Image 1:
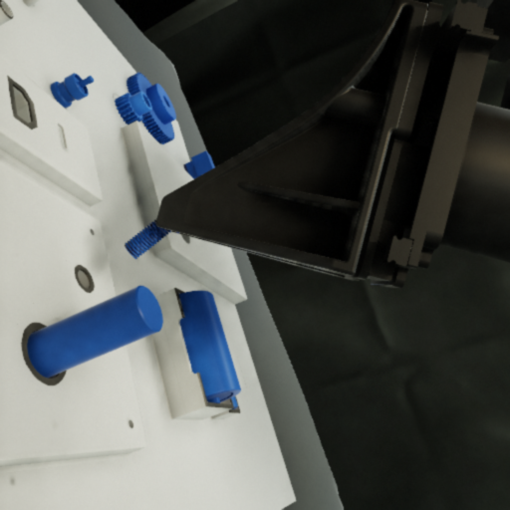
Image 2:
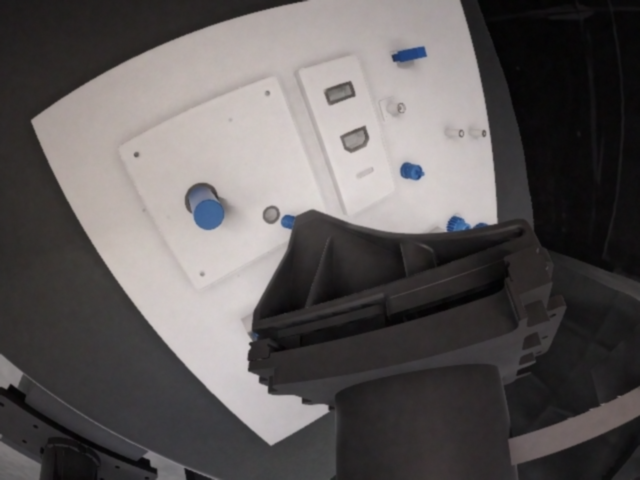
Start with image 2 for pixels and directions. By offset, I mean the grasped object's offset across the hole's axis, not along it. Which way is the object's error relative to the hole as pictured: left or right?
Right

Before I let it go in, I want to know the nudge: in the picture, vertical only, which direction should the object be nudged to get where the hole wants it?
Down

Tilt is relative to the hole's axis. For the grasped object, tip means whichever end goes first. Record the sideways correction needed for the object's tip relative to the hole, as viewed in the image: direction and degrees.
Right, 17°

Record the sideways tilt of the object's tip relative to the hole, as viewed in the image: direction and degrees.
Left, 17°
